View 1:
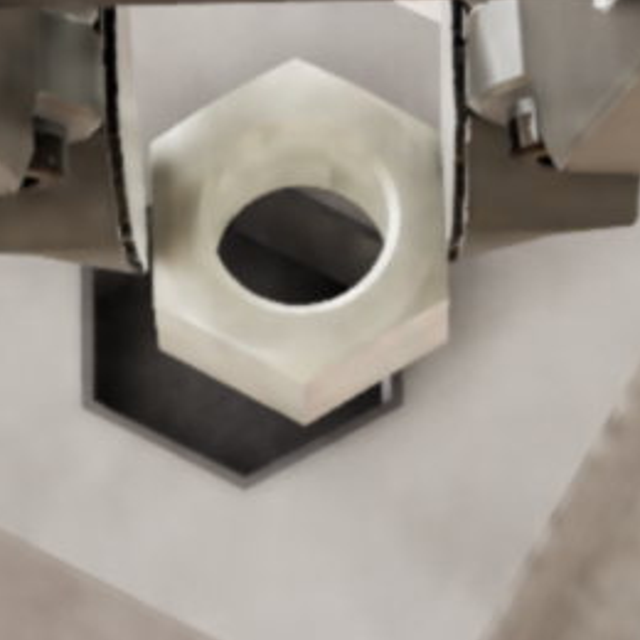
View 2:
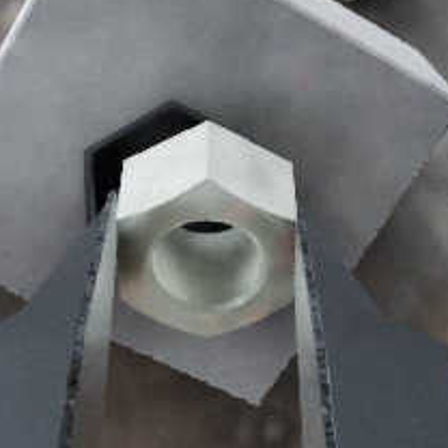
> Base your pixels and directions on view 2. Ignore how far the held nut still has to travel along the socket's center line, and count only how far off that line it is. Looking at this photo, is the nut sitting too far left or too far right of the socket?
It's sitting too far right.
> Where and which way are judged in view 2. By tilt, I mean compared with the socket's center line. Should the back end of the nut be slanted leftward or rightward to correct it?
It should be slanted rightward.
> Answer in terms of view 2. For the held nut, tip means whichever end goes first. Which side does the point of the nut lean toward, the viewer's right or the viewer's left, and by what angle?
The viewer's right, 5.0°
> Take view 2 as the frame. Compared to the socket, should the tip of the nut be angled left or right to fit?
Left.
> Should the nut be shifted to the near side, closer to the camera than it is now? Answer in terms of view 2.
No
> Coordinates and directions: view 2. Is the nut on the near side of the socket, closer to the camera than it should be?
Yes
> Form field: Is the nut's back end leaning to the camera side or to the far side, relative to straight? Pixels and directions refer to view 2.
The back end leans 12.0° to the far side.
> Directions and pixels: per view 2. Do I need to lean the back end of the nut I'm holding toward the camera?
Yes.
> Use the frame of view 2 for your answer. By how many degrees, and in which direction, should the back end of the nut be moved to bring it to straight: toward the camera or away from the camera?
12.0°, toward the camera
